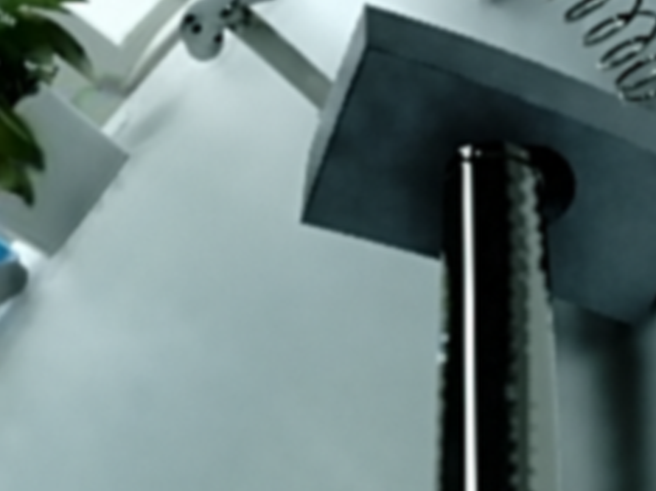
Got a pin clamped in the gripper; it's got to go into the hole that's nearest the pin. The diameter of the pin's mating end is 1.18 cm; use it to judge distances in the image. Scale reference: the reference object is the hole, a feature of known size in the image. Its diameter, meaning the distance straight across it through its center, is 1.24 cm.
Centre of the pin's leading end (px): (493, 176)
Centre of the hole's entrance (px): (527, 189)
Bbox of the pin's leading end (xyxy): [444, 139, 542, 210]
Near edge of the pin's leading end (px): (476, 141)
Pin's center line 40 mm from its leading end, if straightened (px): (556, 366)
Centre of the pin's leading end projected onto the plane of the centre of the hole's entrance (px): (490, 168)

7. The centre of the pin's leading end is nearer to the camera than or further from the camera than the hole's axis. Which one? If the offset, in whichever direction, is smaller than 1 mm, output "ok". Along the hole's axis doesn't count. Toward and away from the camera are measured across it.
Nearer

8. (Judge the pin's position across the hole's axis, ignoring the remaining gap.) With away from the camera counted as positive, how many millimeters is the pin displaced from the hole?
-4 mm

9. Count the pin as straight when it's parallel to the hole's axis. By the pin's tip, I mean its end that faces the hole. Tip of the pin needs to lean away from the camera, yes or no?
Yes

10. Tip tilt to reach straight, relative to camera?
14° away from the camera.

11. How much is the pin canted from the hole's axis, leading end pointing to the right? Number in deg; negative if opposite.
12

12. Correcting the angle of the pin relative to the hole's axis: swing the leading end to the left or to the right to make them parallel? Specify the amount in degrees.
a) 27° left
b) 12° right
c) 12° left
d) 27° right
c
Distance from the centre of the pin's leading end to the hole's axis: 6 mm
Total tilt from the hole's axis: 19°
